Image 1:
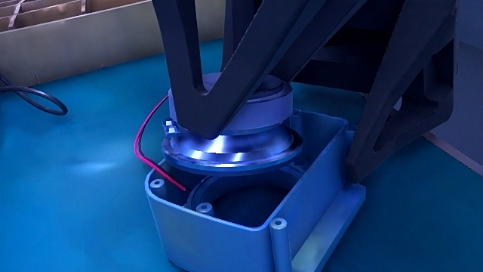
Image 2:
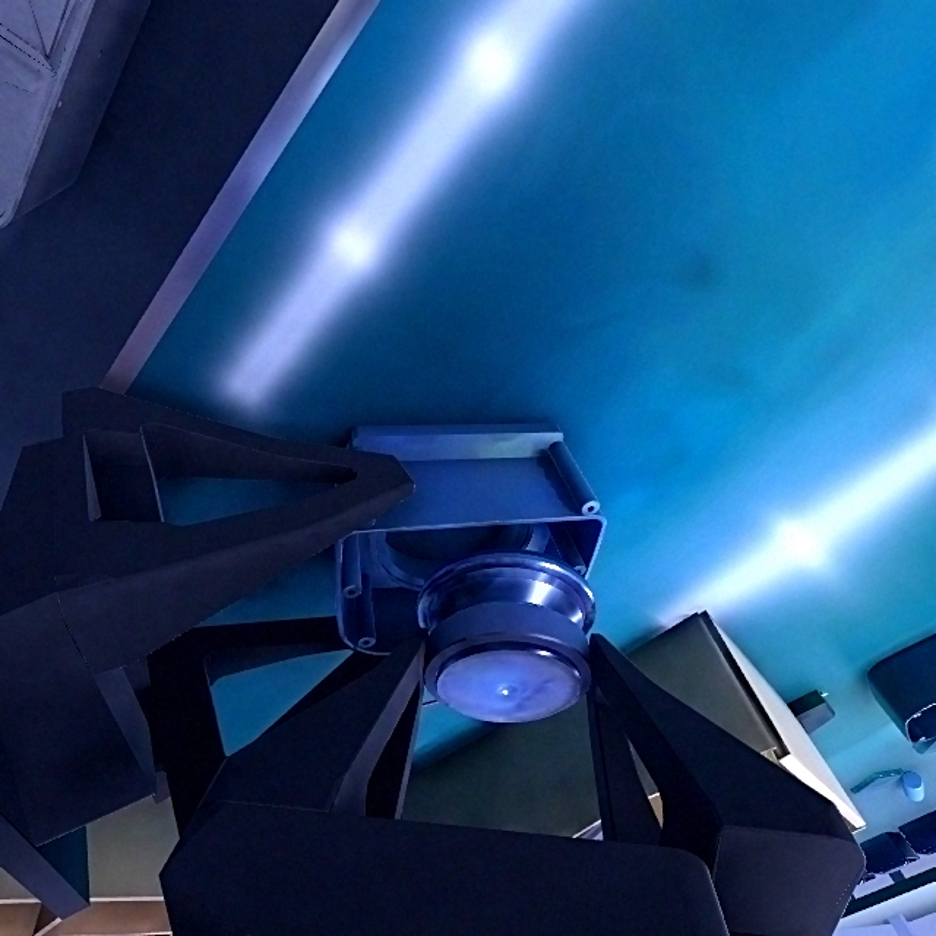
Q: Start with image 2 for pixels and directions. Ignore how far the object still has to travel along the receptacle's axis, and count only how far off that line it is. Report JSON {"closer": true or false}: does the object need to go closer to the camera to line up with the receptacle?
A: {"closer": true}

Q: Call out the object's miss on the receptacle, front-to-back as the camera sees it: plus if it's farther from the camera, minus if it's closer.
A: +1.9 mm

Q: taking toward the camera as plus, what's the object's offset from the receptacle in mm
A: -1.9 mm

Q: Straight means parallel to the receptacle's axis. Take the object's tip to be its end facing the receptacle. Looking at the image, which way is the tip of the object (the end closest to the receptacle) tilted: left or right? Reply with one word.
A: right

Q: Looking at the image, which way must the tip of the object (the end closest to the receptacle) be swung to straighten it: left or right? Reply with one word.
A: left

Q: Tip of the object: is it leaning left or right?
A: Right.

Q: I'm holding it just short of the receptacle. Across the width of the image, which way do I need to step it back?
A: To the left.
